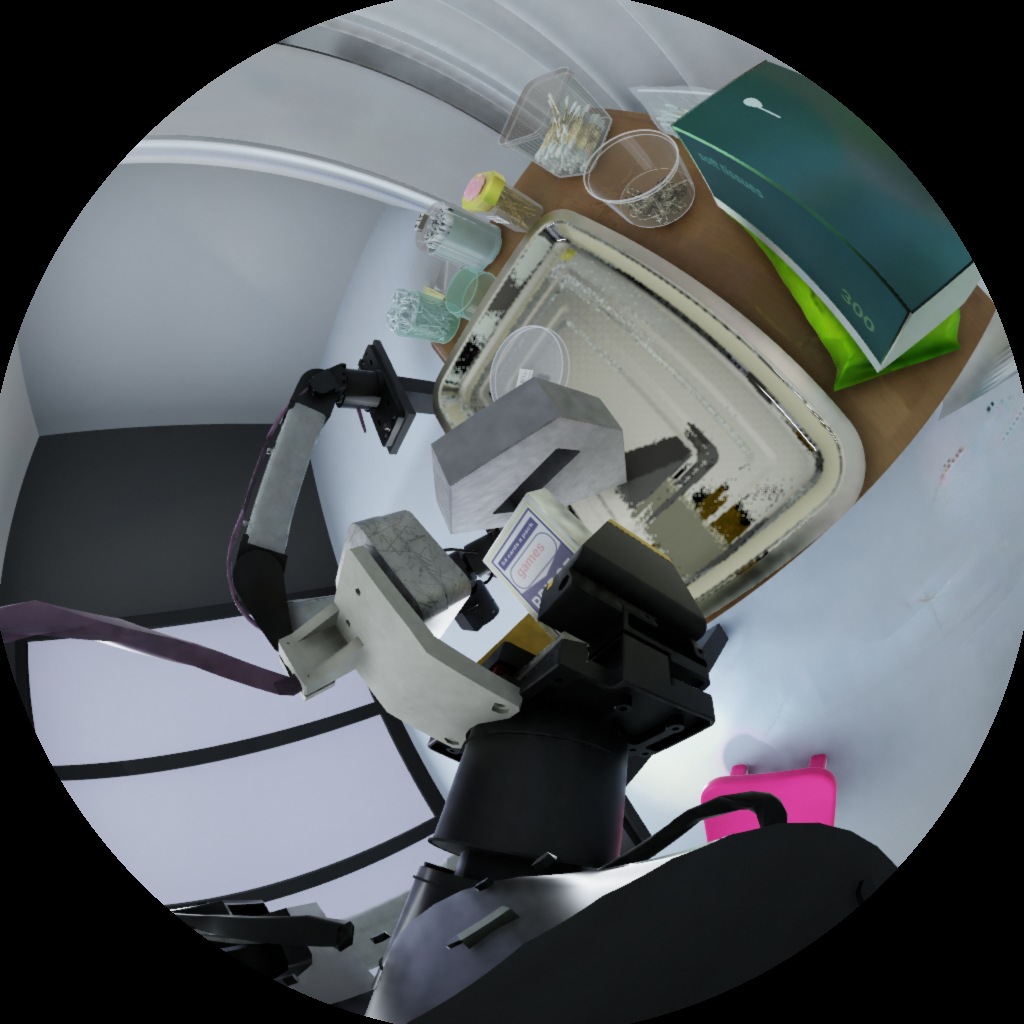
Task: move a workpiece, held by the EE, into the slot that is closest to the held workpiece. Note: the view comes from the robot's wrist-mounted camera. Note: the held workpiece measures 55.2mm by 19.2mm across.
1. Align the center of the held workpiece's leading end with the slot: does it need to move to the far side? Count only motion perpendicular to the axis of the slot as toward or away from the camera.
No
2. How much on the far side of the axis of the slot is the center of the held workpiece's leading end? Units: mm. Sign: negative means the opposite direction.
19
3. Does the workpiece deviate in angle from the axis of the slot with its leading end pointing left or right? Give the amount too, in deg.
Left, 16°
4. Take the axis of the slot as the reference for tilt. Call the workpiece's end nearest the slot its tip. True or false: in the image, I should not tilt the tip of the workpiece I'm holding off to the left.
True
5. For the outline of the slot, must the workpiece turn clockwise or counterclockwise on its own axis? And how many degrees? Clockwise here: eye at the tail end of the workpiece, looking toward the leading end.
Counterclockwise, 1°
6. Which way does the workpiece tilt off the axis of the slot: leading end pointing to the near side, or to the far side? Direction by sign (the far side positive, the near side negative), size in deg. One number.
0
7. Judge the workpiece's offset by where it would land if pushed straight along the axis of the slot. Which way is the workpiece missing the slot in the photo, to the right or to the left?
It's missing it to the left.
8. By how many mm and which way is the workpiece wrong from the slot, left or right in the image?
22 mm left
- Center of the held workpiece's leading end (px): (512, 525)
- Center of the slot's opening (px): (534, 483)
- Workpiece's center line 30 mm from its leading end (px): (547, 562)
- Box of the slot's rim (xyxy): [491, 448, 581, 514]
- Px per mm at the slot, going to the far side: 0.7
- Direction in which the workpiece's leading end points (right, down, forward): [-0.65, -0.68, 0.34]
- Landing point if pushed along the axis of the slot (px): (505, 513)
